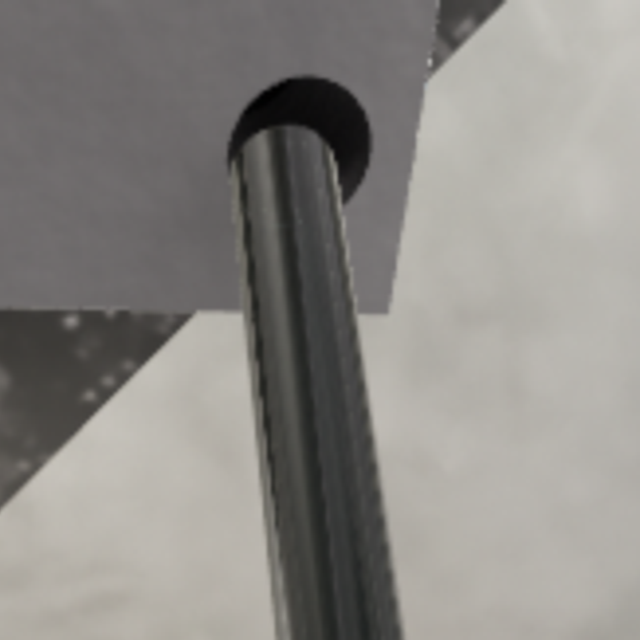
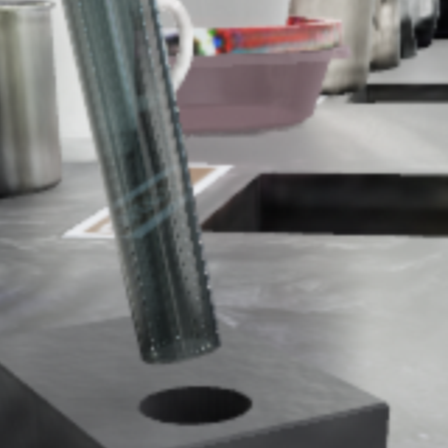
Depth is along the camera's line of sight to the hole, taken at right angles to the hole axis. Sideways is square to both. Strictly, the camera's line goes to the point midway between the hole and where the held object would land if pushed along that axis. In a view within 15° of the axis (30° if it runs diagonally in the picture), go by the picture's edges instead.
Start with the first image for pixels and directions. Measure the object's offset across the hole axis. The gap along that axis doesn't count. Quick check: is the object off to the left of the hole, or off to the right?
It's off to the left.

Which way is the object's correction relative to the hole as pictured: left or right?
Right

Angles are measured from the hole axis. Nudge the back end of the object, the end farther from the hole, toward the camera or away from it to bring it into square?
Toward the camera

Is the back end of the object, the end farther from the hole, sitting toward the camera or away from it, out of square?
Away from it

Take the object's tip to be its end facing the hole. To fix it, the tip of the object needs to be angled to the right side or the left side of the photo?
It needs to be angled to the left side.

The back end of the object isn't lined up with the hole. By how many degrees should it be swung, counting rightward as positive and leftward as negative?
+10°

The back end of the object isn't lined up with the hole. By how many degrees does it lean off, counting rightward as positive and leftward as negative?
-10°
